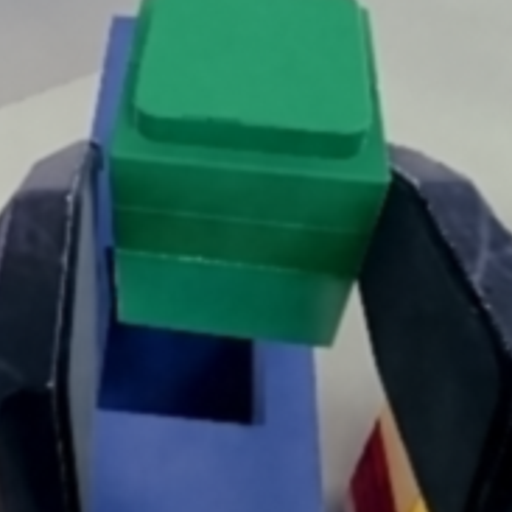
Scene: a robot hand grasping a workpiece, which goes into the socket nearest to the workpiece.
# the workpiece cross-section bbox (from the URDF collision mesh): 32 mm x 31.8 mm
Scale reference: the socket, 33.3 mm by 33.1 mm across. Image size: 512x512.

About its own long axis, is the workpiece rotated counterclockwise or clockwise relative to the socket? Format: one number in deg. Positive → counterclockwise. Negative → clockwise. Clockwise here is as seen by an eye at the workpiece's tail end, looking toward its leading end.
-2.2
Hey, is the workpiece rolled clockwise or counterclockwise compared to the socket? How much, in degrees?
Clockwise, 2.2°
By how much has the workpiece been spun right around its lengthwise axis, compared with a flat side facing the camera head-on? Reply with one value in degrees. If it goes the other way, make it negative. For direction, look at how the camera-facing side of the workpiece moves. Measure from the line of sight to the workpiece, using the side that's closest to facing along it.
2.5
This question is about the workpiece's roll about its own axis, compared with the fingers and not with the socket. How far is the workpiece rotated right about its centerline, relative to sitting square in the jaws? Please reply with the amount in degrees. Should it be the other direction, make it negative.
-9.0
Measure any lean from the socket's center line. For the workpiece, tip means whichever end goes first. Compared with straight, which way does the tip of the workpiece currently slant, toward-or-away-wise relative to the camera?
Toward the camera
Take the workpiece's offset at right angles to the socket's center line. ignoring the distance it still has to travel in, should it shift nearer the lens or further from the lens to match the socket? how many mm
nearer the lens, 1.5 mm
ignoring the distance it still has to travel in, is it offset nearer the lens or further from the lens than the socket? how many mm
further from the lens, 1.5 mm
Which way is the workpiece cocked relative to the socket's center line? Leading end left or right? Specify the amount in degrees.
0.0°
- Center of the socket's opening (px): (178, 328)
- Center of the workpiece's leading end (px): (229, 245)
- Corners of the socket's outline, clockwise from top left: (104, 246), (264, 258), (265, 426), (80, 407)
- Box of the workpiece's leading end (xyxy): [117, 162, 334, 350]
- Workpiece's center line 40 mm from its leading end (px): (251, 64)
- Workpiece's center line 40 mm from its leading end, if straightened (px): (250, 80)
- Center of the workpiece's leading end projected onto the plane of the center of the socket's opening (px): (219, 325)
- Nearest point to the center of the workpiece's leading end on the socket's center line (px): (180, 248)
